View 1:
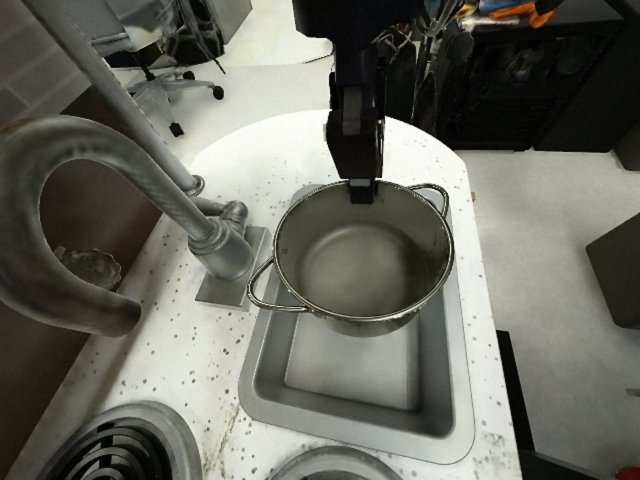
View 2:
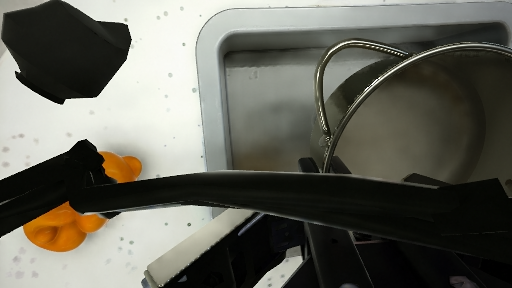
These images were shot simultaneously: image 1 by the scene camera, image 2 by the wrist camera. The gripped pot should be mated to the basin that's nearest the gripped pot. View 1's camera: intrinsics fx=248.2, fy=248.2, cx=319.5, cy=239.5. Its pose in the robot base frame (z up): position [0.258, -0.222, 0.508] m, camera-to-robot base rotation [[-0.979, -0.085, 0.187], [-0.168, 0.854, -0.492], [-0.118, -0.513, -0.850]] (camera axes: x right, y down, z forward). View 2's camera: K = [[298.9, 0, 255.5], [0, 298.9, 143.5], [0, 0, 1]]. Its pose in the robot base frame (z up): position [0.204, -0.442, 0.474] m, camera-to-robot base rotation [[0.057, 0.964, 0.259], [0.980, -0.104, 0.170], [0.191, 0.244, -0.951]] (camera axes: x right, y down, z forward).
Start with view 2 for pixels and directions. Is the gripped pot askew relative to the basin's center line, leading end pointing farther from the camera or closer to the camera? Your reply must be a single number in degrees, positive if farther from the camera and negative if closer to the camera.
+6
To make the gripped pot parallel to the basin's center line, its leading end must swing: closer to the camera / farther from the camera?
closer
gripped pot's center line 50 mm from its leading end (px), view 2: (432, 167)
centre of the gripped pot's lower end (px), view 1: (359, 275)
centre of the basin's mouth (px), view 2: (373, 137)
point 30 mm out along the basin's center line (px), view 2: (398, 147)
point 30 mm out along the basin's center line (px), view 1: (358, 268)
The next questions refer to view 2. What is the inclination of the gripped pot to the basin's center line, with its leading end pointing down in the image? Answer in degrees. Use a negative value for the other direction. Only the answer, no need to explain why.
-5
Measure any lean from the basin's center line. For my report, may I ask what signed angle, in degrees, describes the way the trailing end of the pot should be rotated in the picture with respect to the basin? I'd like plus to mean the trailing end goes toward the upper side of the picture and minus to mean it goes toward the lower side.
+5°
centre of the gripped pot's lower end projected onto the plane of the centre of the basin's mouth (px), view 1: (359, 282)
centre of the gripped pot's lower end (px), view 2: (387, 141)
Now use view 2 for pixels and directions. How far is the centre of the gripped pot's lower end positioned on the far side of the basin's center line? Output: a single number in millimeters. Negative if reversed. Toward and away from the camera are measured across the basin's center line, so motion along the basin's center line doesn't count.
+1
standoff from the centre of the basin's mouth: 17 mm
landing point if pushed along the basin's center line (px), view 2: (374, 136)
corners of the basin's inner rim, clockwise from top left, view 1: (303, 191), (436, 197), (456, 443), (248, 397)
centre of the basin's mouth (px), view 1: (358, 281)
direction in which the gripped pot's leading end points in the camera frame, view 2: [-0.07, -0.29, 0.95]
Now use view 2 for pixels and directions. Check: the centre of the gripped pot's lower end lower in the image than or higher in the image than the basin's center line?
higher
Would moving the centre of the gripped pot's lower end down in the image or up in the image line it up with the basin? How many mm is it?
down, 1 mm
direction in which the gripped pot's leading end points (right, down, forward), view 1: [0.13, 0.62, 0.77]
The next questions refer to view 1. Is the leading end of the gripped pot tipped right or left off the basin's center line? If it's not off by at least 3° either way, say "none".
none
